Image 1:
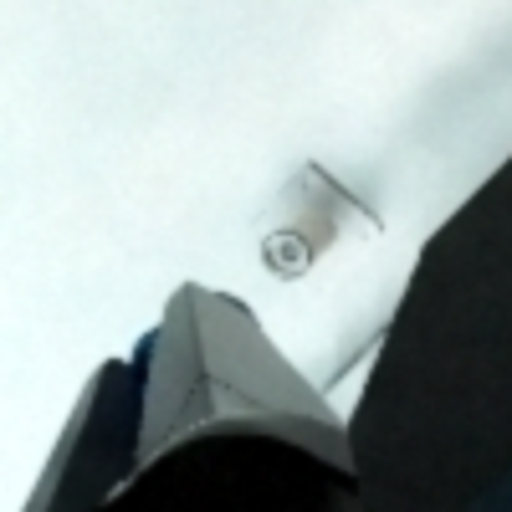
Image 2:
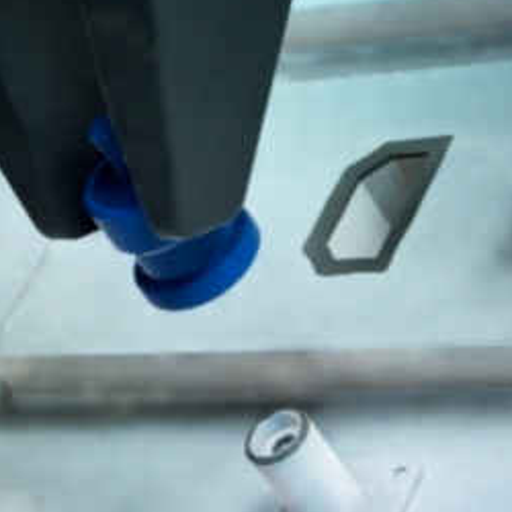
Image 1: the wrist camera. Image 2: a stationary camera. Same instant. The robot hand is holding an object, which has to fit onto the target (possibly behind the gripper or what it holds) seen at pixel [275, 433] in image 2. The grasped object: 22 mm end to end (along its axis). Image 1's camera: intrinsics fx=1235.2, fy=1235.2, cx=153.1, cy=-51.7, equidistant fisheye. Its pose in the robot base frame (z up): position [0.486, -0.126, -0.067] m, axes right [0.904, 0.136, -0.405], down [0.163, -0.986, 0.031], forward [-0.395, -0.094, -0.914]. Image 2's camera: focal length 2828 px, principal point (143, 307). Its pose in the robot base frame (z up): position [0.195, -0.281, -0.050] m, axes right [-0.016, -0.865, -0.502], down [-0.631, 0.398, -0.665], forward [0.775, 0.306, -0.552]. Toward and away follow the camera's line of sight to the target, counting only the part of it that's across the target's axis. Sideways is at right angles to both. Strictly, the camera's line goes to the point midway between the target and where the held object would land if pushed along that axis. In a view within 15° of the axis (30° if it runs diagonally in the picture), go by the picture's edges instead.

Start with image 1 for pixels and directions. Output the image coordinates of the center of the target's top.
(285, 256)
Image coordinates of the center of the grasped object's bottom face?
(216, 338)
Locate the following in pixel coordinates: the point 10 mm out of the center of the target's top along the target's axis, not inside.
(264, 273)
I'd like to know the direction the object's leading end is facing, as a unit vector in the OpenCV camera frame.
[0.40, -0.03, 0.92]
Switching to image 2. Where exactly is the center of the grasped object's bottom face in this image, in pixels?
(204, 265)
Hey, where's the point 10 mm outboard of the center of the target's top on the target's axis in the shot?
(233, 377)
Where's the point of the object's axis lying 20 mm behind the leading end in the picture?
(111, 136)
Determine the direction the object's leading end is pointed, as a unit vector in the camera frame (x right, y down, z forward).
[0.50, 0.67, 0.55]
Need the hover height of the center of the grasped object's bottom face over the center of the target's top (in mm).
26.2 mm
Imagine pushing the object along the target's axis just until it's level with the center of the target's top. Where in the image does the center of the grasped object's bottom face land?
(316, 419)
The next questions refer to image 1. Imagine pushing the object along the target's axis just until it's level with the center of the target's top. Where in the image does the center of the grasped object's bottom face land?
(276, 286)
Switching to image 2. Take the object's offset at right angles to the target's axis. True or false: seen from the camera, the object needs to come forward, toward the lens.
False
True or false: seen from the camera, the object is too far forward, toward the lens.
True
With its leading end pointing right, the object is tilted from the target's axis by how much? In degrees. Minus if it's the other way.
0.0
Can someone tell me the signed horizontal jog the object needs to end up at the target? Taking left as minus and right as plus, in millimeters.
-4.8 mm
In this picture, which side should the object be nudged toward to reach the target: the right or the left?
It should be nudged toward the left.
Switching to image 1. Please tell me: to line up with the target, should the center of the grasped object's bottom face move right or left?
right
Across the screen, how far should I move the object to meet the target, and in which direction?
1.4 mm to the right
